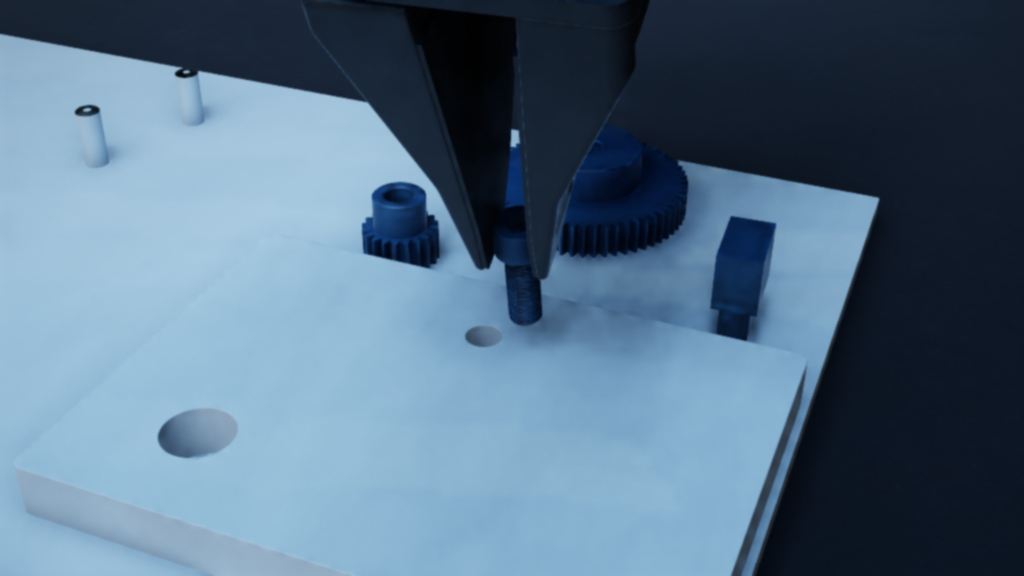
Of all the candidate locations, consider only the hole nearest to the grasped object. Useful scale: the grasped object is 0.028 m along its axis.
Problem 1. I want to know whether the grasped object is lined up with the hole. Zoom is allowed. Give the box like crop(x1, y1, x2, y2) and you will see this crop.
crop(420, 190, 660, 430)
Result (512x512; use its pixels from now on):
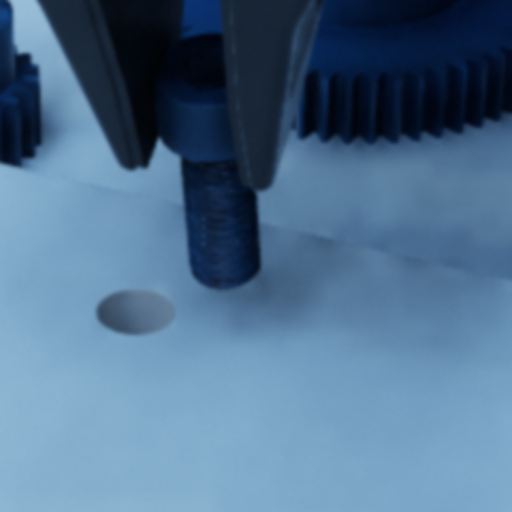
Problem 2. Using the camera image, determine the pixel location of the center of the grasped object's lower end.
x=225, y=264
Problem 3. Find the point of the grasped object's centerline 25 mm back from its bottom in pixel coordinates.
x=212, y=90
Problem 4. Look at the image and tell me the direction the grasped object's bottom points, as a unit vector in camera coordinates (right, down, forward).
[0.06, 0.75, 0.66]
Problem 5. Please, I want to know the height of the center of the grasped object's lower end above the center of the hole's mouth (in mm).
10 mm
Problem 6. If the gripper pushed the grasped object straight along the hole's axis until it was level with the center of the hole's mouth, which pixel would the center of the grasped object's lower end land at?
x=224, y=336
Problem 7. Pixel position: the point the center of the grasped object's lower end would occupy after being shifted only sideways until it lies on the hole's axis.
x=135, y=239
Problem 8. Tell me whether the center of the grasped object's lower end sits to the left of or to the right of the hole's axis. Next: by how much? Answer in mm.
Right, 10 mm
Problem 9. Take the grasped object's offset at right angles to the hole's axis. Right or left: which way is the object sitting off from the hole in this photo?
right
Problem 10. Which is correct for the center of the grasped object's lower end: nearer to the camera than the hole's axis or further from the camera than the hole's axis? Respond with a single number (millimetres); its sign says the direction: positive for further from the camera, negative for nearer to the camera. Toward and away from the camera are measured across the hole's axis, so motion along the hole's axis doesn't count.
-5
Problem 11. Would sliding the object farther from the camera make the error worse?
No
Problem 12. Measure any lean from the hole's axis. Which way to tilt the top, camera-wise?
Away from the camera.
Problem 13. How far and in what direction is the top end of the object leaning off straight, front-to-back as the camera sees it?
8° toward the camera
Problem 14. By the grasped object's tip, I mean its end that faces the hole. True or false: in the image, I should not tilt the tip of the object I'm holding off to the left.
False
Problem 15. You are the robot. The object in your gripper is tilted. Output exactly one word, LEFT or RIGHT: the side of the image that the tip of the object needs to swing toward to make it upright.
LEFT
